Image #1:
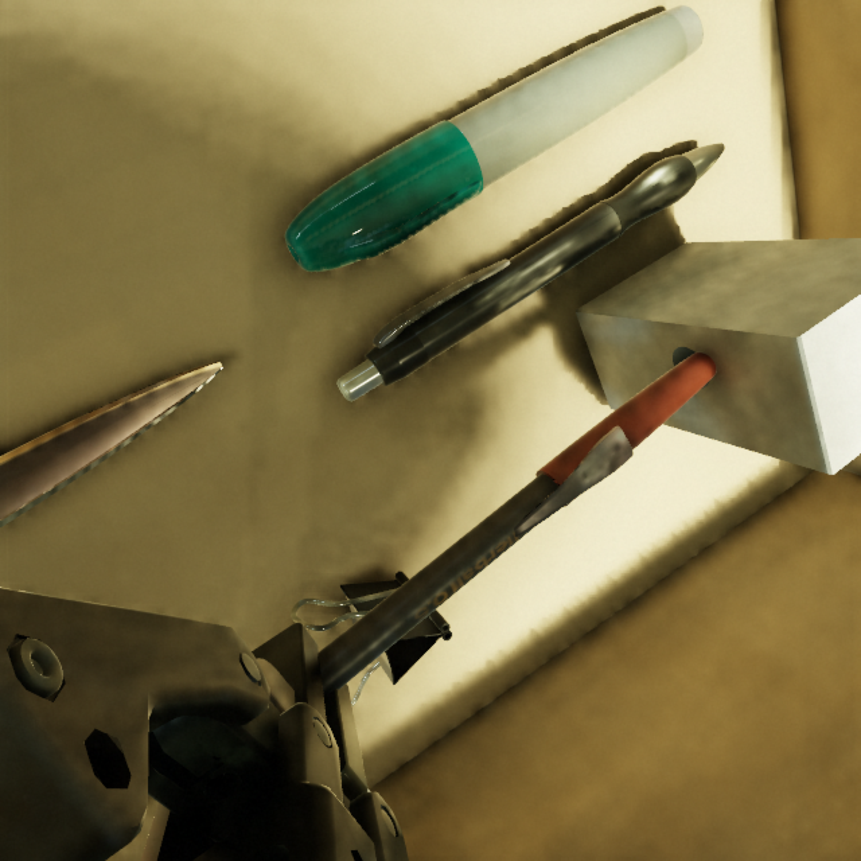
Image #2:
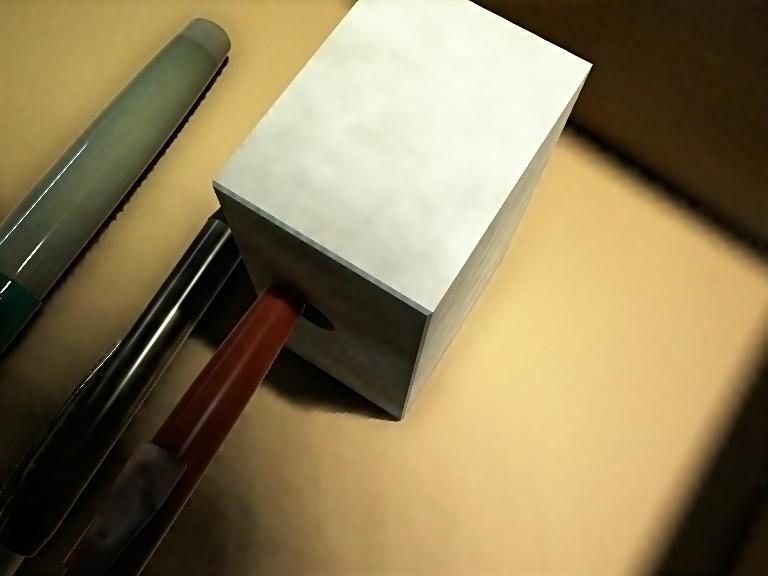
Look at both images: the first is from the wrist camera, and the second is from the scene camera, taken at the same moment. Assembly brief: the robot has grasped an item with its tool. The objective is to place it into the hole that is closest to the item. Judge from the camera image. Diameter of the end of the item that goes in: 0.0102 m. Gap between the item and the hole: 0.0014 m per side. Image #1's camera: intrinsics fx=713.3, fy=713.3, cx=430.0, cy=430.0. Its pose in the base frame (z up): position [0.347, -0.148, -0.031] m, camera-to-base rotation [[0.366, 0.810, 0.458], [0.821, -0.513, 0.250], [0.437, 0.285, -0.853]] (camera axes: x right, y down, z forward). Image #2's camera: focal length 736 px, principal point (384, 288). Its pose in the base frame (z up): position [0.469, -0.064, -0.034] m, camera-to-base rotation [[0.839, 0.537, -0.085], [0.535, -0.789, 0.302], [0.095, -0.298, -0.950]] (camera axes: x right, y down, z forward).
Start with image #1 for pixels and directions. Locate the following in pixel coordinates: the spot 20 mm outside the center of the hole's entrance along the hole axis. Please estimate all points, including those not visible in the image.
(635, 404)
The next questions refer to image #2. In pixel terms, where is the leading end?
(288, 294)
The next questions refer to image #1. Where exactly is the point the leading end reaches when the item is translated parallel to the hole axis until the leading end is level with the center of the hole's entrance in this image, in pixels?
(707, 362)
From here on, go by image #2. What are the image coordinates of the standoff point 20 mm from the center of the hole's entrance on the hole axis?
(244, 398)
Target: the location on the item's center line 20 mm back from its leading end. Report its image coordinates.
(225, 386)
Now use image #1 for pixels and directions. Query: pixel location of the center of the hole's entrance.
(690, 367)
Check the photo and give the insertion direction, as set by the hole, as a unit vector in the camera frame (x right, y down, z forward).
[0.82, -0.51, 0.25]
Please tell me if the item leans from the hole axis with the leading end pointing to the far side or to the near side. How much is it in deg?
2° to the far side
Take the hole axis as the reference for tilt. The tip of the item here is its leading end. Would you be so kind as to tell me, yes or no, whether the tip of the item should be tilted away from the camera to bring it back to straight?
No
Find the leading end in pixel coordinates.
(705, 363)
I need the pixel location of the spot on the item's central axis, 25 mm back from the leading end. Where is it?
(639, 417)
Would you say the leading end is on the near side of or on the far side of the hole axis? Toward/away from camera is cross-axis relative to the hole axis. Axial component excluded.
Near side
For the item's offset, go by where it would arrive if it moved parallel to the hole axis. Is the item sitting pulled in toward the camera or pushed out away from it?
Pulled in toward the camera, 7.5 mm.
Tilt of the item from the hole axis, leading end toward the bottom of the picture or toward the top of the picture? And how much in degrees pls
4° up
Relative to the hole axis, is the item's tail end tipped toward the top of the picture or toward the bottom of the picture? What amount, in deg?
4° down
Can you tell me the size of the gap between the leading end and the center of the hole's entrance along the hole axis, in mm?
0.8
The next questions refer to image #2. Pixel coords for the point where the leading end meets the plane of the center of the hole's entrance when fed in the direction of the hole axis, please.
(290, 290)
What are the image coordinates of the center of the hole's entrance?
(306, 311)
